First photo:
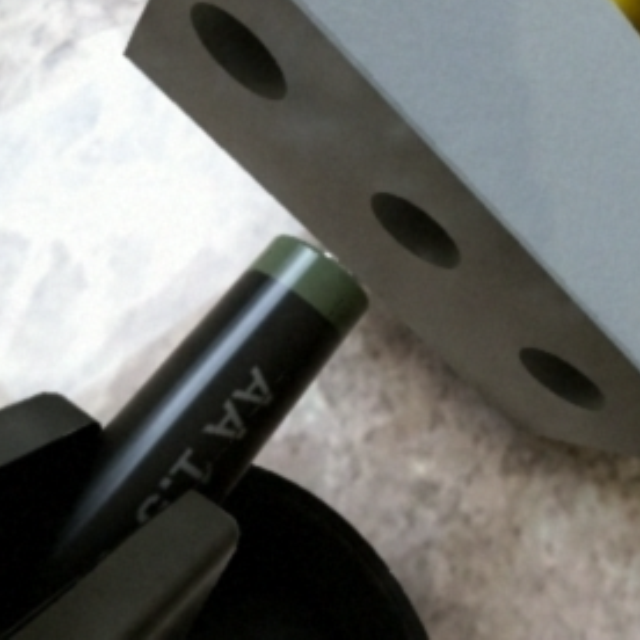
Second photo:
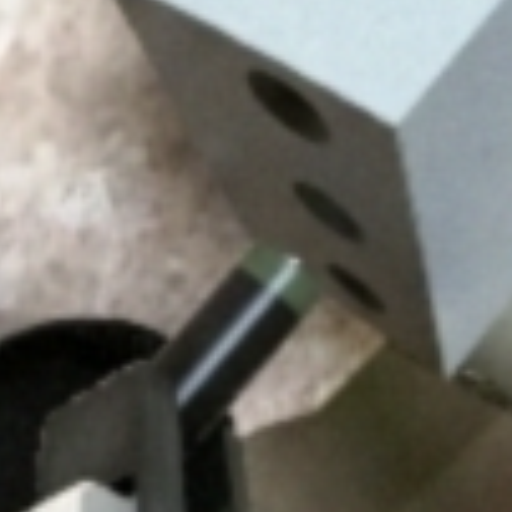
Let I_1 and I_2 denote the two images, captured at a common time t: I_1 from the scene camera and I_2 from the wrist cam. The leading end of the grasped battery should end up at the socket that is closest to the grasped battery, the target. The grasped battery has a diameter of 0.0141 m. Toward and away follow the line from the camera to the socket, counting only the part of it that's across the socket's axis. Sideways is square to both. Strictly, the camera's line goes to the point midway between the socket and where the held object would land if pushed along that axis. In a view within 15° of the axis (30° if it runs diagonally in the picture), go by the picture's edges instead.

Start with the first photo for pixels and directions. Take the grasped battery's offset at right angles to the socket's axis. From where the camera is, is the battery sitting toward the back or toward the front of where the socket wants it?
front

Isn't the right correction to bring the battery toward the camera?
No

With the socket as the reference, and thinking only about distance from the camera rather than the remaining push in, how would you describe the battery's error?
Closer to the camera than the target

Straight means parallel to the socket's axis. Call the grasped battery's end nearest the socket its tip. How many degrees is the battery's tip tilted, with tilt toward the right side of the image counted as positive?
-2°

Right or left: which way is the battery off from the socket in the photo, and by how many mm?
Left, 5.7 mm
